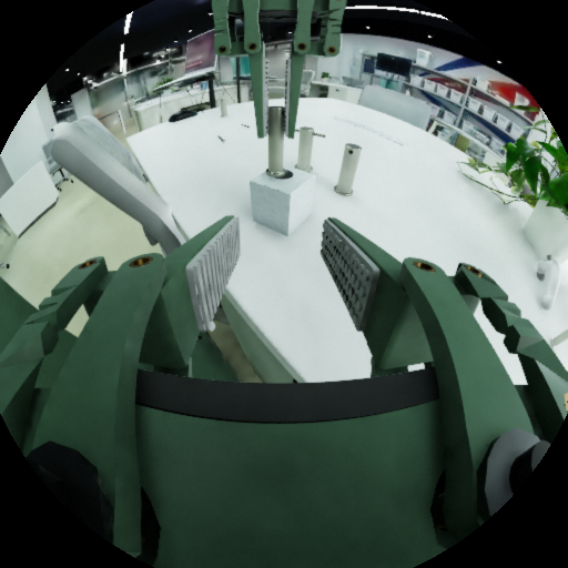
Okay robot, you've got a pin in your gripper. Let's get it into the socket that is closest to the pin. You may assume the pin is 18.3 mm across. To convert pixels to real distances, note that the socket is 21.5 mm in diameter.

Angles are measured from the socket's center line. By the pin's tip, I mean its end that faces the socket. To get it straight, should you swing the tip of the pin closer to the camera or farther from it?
farther

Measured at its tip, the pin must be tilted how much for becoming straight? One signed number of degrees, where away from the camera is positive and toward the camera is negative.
+3°

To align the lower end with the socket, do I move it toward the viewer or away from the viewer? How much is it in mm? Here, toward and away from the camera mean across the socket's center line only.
Can't tell exactly from this view: somewhere between 1.0 mm toward and 9.0 mm away. A closer look or another angle would help.

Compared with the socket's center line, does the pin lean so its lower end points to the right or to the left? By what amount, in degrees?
0 degrees
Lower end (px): [275, 173]
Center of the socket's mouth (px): [282, 174]
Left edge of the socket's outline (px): [270, 173]
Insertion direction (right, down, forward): [-0.03, 0.56, 0.83]
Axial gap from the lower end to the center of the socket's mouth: 1.4 mm
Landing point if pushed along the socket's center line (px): [275, 174]
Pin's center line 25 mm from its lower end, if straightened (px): [276, 149]
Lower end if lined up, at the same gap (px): [282, 172]
